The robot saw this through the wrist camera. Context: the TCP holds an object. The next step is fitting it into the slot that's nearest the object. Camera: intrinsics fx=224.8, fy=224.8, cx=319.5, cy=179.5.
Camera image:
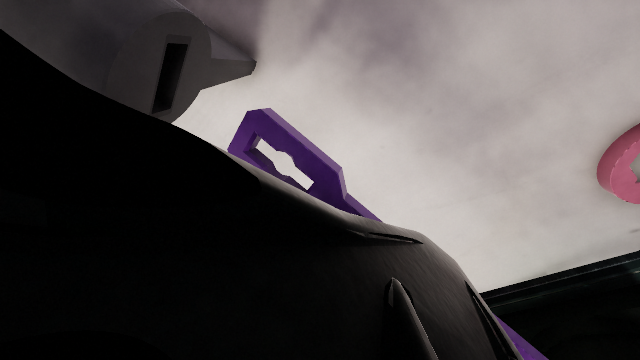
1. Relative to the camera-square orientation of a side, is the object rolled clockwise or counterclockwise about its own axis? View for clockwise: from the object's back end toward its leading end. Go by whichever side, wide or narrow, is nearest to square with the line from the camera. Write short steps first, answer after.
Across its leading end, its midline runs from (230, 150) to (254, 105)
Square to the camera, that would run from (223, 151) to (260, 108)
So it's rolled about 29° counterclockwise
Answer: Counterclockwise

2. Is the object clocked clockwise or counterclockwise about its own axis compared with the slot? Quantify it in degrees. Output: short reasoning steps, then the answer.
Across its leading end, its midline runs from (230, 150) to (254, 105)
Matched to the slot, that would run from (231, 150) to (254, 105)
So it's rolled about 2° clockwise
Answer: Clockwise, 2°

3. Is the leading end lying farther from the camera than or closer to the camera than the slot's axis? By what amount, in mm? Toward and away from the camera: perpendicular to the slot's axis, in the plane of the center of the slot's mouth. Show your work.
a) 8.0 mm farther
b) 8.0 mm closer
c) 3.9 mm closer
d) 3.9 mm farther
Leading end at (242, 129), slot at (169, 80)
Gap along the axis ≈ 25.7 mm
Pushed straight in, it lands at (161, 76)
Its miss has a component of 8.9 px closer to the camera
Scale that way ≈ 2.28 px/mm
Offset = 8.9 / 2.28 = 3.9 mm
Answer: c

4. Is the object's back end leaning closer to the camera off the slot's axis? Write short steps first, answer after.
Leading end at (242, 129)
30 mm back along its center line: (319, 194)
If it were straight, that would be at (324, 184)
The difference has a component of 2.8 px closer to the camera
At about 0.61 px/mm, that's 2.8 / 0.61 = 4.6 mm
Its back end leans asin(4.6 / 30) = 9° that way, so its leading end points farther from the camera
Answer: Yes

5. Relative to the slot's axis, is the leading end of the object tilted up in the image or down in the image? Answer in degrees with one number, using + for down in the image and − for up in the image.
-6

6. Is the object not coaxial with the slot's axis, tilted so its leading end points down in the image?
No

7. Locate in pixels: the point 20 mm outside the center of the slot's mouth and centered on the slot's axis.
(229, 119)

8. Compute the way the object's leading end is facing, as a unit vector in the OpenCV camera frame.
[-0.77, -0.64, -0.01]

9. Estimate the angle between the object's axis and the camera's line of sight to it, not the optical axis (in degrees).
68°
